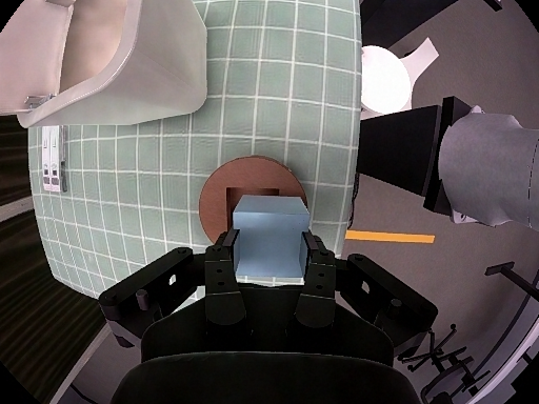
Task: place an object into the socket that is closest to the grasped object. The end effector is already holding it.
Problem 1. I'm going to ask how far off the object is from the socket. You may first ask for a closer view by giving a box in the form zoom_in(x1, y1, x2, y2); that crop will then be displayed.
zoom_in(170, 130, 350, 310)
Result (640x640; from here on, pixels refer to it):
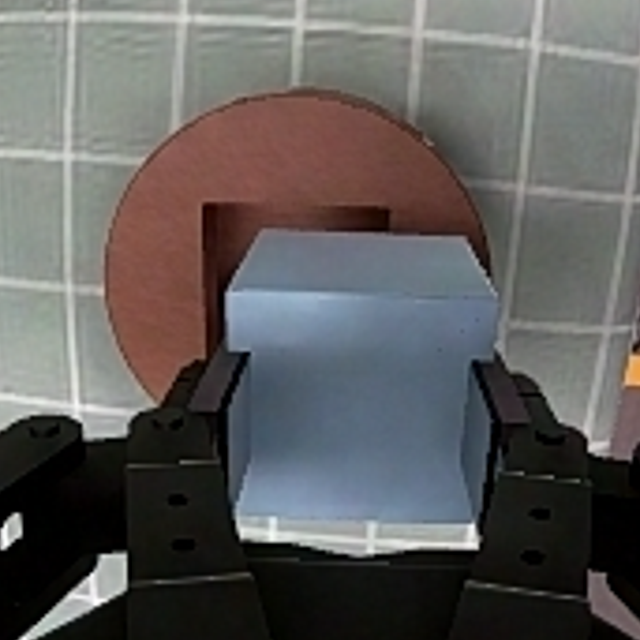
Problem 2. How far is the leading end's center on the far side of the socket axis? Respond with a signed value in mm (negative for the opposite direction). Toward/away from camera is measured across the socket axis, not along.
-5
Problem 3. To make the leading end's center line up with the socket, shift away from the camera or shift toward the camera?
away
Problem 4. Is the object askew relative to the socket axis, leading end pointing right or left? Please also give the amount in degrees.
0°
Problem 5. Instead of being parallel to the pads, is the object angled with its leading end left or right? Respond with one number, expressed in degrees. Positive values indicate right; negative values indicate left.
0
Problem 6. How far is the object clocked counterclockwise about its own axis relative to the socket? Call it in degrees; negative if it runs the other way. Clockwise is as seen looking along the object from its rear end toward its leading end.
0
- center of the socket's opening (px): (294, 294)
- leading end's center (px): (359, 327)
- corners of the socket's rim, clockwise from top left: (201, 202), (390, 207), (383, 380), (206, 373)
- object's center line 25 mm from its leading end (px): (358, 365)
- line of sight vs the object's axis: 20°
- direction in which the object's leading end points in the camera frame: [0.01, -0.25, 0.97]
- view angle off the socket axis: 18°
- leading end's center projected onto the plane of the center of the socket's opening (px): (359, 287)
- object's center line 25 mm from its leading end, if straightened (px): (359, 365)
